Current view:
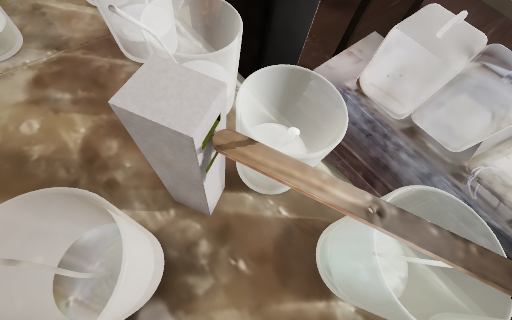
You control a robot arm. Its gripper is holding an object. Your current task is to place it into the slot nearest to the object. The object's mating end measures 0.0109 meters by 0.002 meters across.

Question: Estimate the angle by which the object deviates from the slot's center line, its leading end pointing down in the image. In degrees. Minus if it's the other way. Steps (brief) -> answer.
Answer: Leading end at (214, 135)
50 mm back along its center line: (346, 198)
If it were straight, that would be at (345, 189)
The difference has a component of 7.5 px down in the image
At about 2.96 px/mm, that's 7.5 / 2.96 = 2.5 mm
Its tail end leans asin(2.5 / 50) = 3° that way, so its leading end points up in the image
So: -3
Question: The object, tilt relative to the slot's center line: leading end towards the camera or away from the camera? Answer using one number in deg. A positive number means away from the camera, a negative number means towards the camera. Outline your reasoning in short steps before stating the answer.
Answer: Leading end at (214, 135)
50 mm back along its center line: (346, 198)
If it were straight, that would be at (345, 189)
The difference has a component of 5.1 px towards the camera
At about 1.1 px/mm, that's 5.1 / 1.1 = 4.6 mm
Its tail end leans asin(4.6 / 50) = 5° that way, so its leading end points away from the camera
So: +5
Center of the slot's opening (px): (211, 130)
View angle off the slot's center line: 74 deg
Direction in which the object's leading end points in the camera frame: [-0.89, -0.43, 0.14]
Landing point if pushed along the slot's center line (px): (212, 134)
